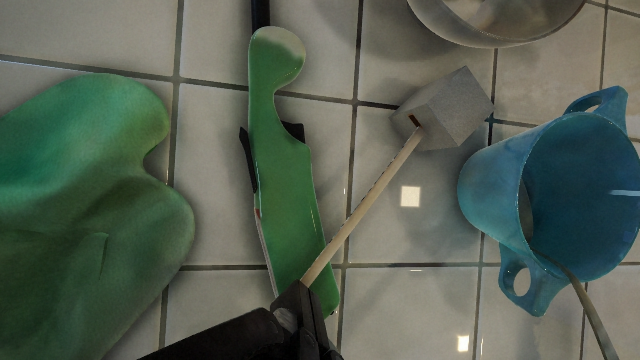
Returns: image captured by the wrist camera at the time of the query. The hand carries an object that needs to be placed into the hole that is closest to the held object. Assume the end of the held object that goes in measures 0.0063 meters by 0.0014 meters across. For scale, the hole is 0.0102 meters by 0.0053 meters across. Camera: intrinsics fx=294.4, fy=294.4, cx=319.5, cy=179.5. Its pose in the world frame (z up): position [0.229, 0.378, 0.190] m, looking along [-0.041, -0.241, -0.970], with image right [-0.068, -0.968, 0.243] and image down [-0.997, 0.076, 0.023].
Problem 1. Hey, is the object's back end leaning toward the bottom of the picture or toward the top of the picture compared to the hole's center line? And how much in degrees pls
down, 8°
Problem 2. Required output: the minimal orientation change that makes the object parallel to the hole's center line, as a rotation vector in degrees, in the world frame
[-3, -3, -7]
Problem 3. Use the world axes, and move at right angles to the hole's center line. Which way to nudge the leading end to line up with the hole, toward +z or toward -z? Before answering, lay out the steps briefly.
Move toward the bottom of the picture ≈ -6.6 mm, along [-0.76, -0.59, 0.28]
Move further from the camera ≈ 0.5 mm, along [-0.22, -0.17, -0.96]
z: -6.6 × 0.28 + 0.5 × -0.96 = -2.3 mm
So: -z
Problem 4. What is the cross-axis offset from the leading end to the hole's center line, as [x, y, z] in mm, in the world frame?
[4.9, 3.8, -2.4]
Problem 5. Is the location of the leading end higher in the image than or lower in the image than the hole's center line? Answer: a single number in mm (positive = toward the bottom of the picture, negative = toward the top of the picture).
6.6
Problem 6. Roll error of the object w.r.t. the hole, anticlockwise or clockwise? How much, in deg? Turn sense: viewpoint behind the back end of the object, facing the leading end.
Can't tell exactly from this view: somewhere between 26° clockwise and 18° anticlockwise. I'd look again from closer, or from another side.
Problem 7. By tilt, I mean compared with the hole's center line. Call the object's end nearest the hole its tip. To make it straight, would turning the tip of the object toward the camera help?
Yes
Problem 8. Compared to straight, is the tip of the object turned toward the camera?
No
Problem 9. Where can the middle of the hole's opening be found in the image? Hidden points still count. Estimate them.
(415, 121)
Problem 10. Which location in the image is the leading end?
(422, 129)
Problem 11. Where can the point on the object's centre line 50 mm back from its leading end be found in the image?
(375, 191)
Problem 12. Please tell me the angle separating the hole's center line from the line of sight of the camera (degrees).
60°
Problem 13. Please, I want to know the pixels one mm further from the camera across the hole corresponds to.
0.8
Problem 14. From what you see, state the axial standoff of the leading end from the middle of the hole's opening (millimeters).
1.1 mm
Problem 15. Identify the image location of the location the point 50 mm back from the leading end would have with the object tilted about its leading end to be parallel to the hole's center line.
(365, 184)
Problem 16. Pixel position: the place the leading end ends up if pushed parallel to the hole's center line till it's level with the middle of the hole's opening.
(423, 128)
